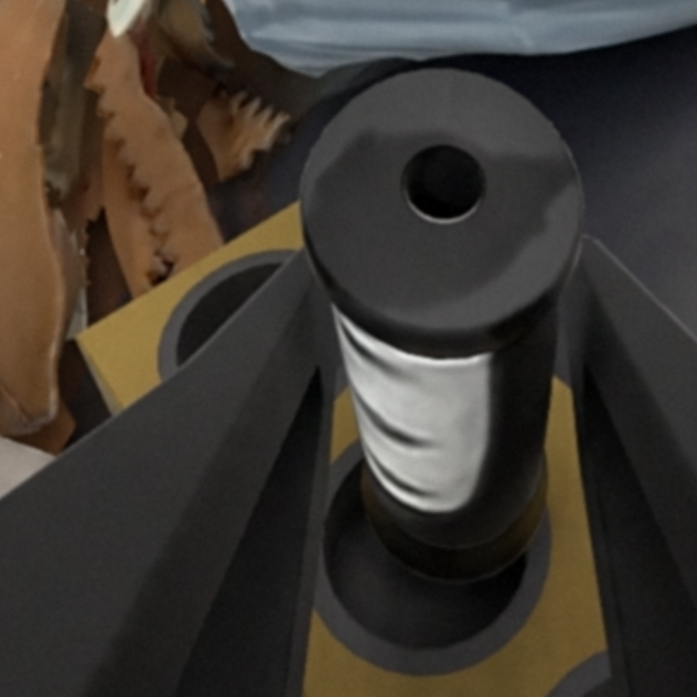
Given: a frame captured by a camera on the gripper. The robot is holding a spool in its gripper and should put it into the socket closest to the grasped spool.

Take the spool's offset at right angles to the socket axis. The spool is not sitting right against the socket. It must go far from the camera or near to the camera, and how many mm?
Near to the camera, by 6.0 mm.

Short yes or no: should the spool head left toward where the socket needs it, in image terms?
Yes

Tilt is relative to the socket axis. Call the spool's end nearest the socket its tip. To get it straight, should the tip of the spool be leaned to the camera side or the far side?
Lean it 8° to the camera side.

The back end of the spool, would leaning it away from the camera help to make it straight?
Yes
